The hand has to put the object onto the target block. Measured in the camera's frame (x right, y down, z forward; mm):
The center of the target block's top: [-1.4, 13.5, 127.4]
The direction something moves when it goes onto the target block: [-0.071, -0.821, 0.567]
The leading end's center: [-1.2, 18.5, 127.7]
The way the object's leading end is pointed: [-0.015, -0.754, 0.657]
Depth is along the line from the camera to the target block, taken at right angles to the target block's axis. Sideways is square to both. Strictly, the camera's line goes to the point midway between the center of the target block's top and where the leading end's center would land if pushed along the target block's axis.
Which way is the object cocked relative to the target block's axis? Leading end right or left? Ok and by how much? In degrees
Right, 3°
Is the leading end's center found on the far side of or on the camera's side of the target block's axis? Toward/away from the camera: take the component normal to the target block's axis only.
Far side
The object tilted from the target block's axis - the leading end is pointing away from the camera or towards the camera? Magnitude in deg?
Away, 7°
